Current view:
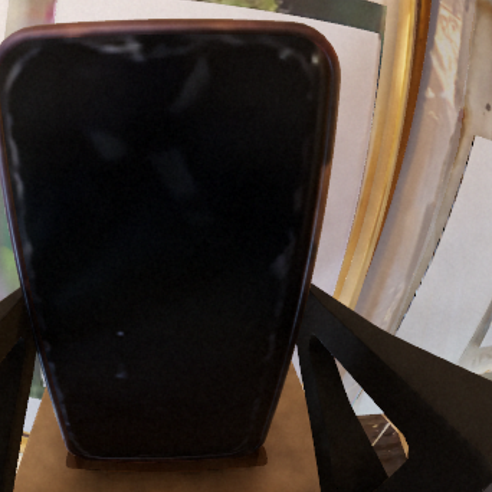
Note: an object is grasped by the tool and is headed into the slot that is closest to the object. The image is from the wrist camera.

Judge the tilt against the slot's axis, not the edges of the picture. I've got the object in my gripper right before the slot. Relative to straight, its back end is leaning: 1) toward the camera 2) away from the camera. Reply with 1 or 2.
1
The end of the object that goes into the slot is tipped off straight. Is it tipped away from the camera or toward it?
away
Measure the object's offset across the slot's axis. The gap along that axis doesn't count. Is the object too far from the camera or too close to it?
Too far from the camera, by 1.8 mm.
